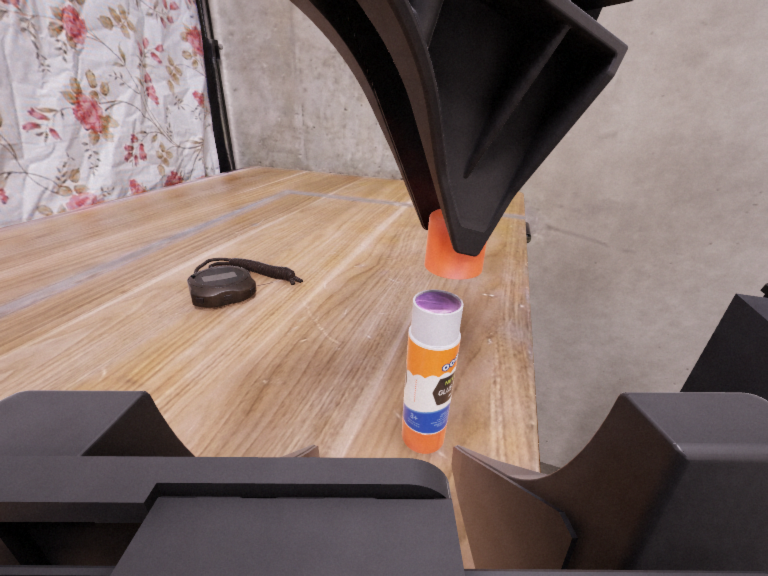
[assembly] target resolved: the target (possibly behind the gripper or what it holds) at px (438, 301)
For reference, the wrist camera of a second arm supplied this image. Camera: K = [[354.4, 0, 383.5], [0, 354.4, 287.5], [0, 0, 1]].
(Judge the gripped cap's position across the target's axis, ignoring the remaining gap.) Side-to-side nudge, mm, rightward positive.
-5.0 mm

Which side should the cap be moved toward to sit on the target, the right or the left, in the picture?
left

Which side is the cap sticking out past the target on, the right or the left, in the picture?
right

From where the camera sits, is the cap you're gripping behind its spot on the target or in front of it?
Behind
